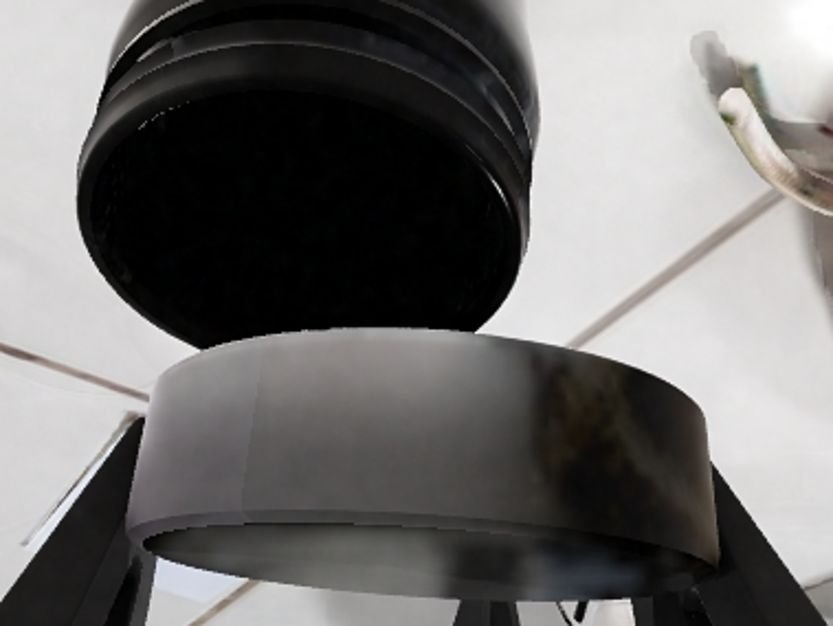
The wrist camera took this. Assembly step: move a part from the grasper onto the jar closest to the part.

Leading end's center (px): [424, 423]
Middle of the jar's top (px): [299, 253]
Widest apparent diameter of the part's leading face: 551 px
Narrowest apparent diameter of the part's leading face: 152 px
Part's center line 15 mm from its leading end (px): [417, 554]
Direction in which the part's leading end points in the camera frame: [0.06, -0.88, 0.48]
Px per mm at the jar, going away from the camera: 5.1
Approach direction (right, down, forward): [0.05, -0.71, 0.70]
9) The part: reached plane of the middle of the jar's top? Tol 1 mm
No
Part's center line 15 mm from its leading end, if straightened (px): [419, 543]
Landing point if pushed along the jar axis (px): [430, 303]
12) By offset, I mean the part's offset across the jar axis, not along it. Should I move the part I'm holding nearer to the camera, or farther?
I should move it nearer.
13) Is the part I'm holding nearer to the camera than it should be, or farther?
It's farther than it should be.
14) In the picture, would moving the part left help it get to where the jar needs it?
Yes
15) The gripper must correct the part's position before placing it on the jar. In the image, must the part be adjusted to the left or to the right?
To the left
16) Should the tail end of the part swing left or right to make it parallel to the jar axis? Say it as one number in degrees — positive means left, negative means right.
1
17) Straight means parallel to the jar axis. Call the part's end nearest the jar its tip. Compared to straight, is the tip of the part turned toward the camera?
Yes
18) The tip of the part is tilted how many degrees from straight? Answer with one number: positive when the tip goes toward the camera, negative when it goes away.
+16°
